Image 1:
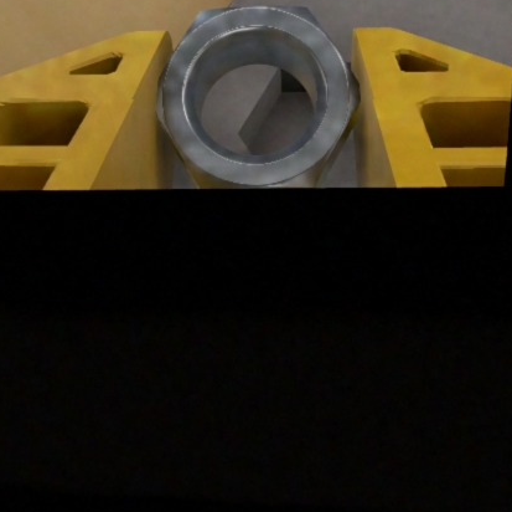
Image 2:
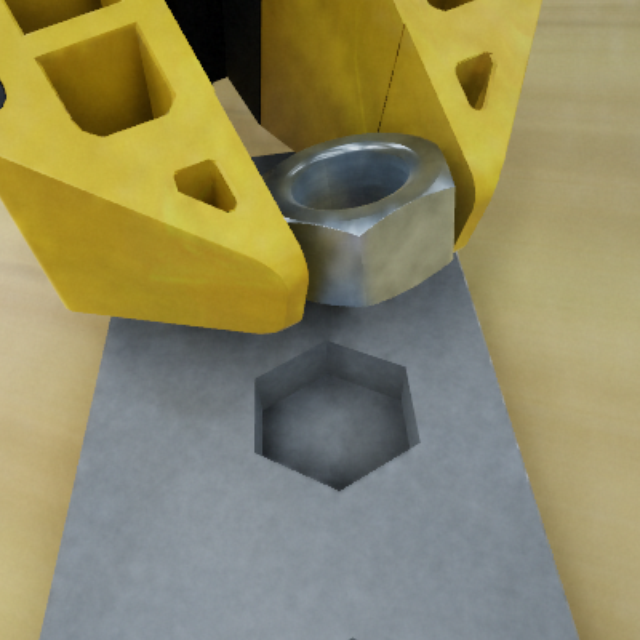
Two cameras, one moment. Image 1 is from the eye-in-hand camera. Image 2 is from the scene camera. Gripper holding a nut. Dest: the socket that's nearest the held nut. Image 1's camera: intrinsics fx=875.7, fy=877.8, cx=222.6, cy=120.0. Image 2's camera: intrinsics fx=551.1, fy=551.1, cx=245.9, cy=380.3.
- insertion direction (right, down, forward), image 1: [0.07, 0.44, 0.90]
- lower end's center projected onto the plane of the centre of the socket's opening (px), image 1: (263, 179)
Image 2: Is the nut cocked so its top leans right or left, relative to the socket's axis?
left
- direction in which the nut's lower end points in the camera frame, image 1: [0.07, 0.28, 0.96]
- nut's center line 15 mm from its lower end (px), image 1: (254, 83)
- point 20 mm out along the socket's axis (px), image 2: (327, 319)
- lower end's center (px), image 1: (257, 121)
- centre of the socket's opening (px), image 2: (332, 408)
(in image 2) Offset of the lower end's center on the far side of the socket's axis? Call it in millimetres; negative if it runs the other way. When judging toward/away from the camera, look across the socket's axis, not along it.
+11.9
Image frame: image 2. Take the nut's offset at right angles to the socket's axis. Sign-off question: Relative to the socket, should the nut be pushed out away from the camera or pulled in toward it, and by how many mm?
In toward the camera, 11.9 mm
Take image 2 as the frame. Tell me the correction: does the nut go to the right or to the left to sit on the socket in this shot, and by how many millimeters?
To the left, 3.9 millimeters
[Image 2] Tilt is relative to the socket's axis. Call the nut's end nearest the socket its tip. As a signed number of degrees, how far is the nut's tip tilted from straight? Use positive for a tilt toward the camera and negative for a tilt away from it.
+8°
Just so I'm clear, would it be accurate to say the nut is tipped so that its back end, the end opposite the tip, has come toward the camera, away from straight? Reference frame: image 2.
No
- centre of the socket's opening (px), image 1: (328, 131)
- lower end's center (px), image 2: (357, 253)
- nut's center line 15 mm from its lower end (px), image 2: (344, 144)
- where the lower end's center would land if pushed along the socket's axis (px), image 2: (356, 347)
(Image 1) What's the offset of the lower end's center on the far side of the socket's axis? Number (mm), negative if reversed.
-7.9
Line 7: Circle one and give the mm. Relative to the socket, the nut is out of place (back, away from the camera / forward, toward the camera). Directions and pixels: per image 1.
Forward, toward the camera, 7.9 mm
